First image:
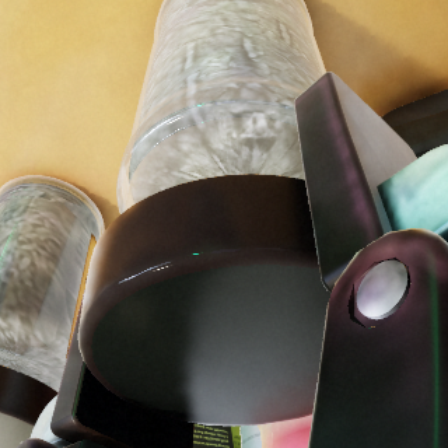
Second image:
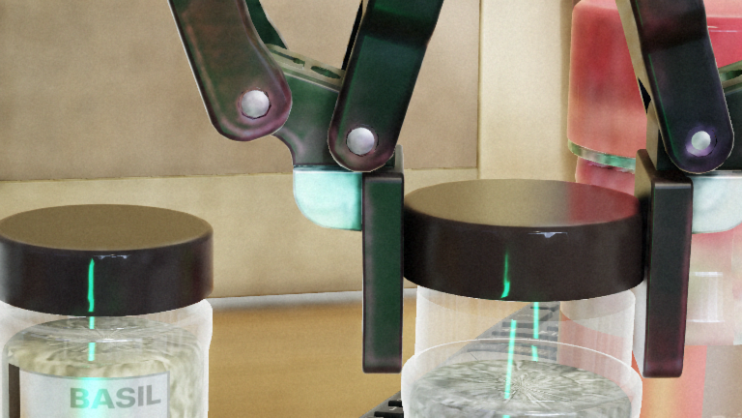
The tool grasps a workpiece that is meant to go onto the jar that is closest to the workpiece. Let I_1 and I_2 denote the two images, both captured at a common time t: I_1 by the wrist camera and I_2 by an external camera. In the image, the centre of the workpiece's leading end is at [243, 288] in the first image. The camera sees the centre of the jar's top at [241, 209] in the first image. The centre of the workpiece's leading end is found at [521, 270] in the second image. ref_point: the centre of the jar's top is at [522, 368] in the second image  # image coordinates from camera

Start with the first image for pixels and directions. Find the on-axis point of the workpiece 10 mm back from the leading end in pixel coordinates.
[248, 345]
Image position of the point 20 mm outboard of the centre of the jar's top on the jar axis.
[247, 302]
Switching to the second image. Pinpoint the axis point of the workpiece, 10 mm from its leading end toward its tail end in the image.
[522, 216]
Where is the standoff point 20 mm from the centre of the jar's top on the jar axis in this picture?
[527, 262]
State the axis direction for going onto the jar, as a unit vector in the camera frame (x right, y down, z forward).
[-0.03, 0.98, 0.21]
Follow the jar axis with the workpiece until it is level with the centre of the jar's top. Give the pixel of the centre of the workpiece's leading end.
[516, 371]
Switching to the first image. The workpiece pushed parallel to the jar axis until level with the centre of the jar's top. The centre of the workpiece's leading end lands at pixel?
[238, 201]
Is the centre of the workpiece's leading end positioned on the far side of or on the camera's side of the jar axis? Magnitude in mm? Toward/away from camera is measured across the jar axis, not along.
camera's side, 2.1 mm
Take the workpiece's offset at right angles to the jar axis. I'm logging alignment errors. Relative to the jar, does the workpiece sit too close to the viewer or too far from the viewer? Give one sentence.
It sits too close to the viewer.
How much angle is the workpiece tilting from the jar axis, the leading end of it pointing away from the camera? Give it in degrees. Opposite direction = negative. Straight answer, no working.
1
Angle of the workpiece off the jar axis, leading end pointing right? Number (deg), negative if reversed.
-1
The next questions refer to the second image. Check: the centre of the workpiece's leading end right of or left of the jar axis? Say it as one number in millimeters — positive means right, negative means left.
-1.0
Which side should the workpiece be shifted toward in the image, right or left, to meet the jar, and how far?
Right, 1.0 mm
